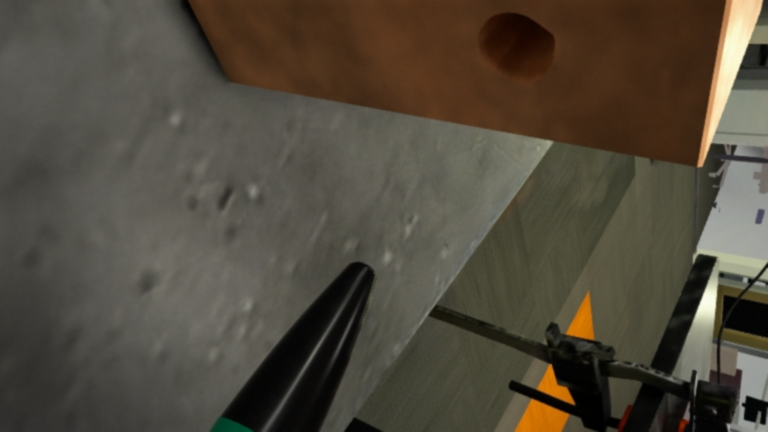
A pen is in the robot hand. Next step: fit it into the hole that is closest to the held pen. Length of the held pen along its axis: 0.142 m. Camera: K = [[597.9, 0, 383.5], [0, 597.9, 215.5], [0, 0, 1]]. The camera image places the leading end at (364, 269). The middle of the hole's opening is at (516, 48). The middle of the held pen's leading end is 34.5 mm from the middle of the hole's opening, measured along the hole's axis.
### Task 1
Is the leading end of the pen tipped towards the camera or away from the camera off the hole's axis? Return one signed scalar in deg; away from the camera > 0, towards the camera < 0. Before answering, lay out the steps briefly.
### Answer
If it were straight, the pen would be seen about 66° from end-on
It's seen about 64° from end-on
Its tail end leans 66 - 64 = 2° towards the camera, so its leading end points away from the camera
=> 2
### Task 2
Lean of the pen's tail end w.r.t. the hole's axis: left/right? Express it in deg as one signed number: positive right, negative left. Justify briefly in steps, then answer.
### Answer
Leading end at (364, 269)
10 mm back along its center line: (322, 340)
If it were straight, that would be at (316, 337)
The difference has a component of 6.0 px right
At about 9.09 px/mm, that's 6.0 / 9.09 = 0.7 mm
Its tail end leans asin(0.7 / 10) = 4° that way, so its leading end points left
=> 4
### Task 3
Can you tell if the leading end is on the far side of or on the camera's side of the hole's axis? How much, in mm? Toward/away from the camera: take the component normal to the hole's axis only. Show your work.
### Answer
Leading end at (364, 269), hole at (516, 48)
Gap along the axis ≈ 34.5 mm
Pushed straight in, it lands at (488, 93)
Its miss has a component of 52.9 px away from the camera
Scale that way ≈ 5.45 px/mm
Offset = 52.9 / 5.45 = 9.7 mm
=> far side, 9.7 mm
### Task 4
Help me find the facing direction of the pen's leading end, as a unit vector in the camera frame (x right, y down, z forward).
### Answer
[0.45, -0.73, 0.52]
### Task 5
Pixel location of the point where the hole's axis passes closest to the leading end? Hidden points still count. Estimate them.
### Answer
(384, 236)
